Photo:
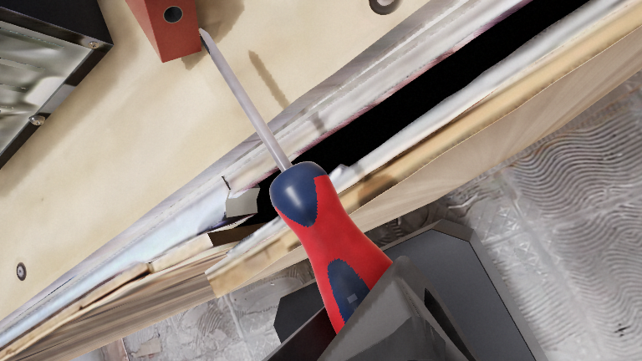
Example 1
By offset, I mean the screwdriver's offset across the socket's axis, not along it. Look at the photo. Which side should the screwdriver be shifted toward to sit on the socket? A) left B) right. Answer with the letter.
A
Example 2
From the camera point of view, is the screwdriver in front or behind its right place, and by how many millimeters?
In front, 3.8 mm
